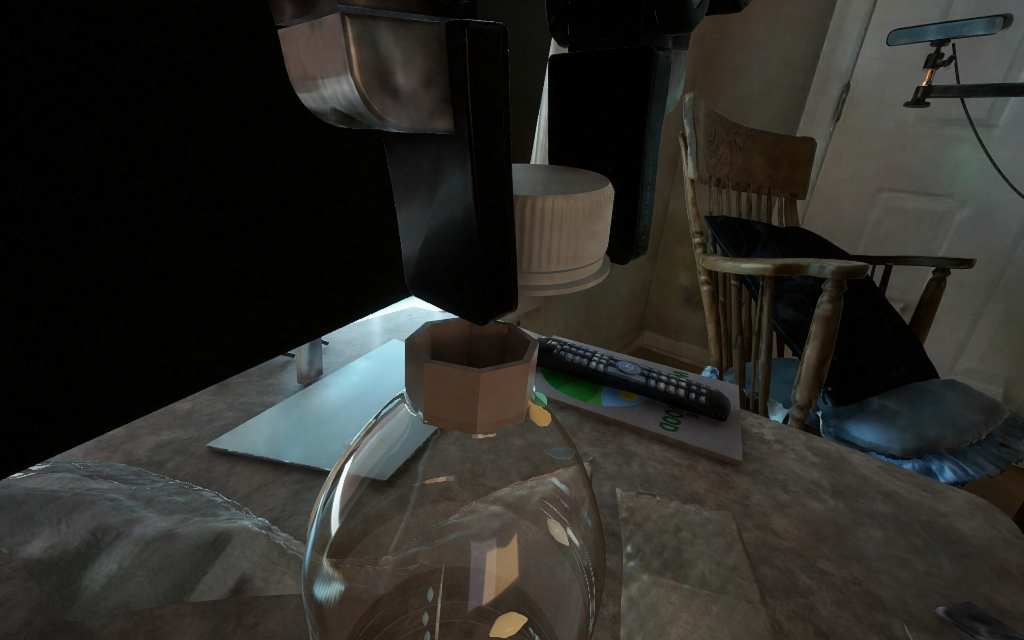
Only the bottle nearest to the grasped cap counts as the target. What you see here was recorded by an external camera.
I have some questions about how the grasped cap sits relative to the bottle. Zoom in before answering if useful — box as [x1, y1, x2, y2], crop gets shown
[360, 40, 710, 390]
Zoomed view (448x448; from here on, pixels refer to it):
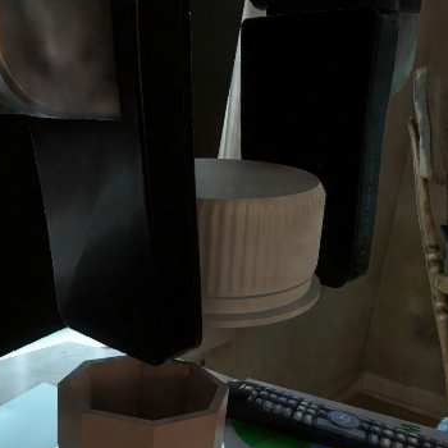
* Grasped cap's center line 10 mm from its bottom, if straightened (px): (222, 215)
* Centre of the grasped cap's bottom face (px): (214, 284)

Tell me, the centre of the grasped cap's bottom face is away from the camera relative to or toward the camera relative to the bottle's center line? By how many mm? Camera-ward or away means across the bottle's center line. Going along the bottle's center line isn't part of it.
8.1 mm away

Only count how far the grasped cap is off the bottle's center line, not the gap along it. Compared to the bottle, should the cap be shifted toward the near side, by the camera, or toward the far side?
Toward the near side, 8.1 mm.
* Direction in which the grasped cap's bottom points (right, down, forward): [-0.02, 0.87, 0.49]

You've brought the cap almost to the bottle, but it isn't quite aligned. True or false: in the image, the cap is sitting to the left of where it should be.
False
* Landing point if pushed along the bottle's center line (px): (205, 368)

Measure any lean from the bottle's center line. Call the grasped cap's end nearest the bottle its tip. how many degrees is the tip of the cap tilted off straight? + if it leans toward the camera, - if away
-8°

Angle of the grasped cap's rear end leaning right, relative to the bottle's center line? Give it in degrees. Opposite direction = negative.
-4

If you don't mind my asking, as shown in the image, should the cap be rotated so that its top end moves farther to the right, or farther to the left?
Its top end should move 4° farther to the right.
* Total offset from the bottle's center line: 11.9 mm
